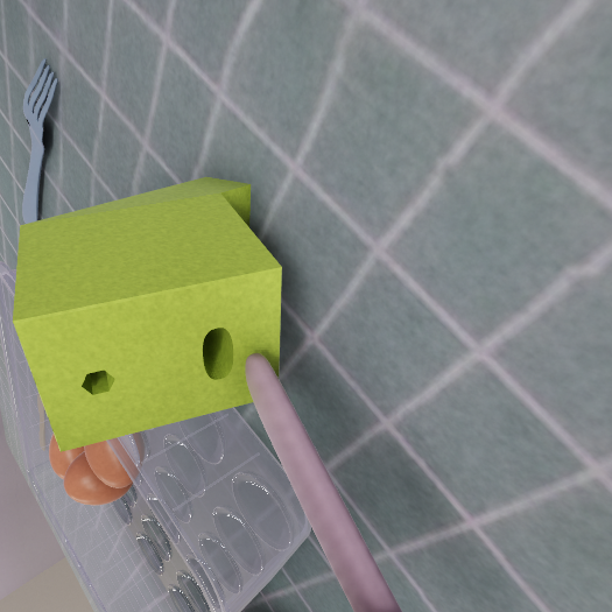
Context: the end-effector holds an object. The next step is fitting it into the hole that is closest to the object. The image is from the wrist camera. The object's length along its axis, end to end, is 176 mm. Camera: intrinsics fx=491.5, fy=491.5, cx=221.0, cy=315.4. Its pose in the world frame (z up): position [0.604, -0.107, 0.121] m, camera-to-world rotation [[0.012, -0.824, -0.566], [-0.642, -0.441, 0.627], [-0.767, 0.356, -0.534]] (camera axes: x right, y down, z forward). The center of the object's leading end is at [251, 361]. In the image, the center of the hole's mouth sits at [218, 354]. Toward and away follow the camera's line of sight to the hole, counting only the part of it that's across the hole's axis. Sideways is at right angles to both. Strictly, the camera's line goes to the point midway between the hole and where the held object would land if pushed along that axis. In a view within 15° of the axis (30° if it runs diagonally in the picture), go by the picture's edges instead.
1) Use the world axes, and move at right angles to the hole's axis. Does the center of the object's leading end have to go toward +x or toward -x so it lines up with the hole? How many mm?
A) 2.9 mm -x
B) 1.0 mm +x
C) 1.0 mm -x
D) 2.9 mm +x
D
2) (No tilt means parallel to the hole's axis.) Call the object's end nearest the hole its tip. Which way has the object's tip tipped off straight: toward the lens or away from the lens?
Toward the lens, by 3°.
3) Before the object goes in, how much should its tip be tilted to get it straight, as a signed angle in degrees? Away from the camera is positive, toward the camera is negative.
+3°
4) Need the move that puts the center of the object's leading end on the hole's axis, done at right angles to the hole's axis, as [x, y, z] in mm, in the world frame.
[2.9, 3.6, 8.5]
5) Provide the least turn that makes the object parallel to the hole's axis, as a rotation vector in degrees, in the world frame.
[0, 1, 3]
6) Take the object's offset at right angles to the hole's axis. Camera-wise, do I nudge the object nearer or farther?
nearer
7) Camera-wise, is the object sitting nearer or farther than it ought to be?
farther
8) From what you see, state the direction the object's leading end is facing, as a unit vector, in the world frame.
[0.06, 0.92, -0.39]
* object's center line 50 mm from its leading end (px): [332, 521]
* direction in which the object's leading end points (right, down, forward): [-0.29, -0.60, 0.75]
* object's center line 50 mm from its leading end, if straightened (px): [334, 512]
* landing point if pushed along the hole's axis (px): [248, 356]
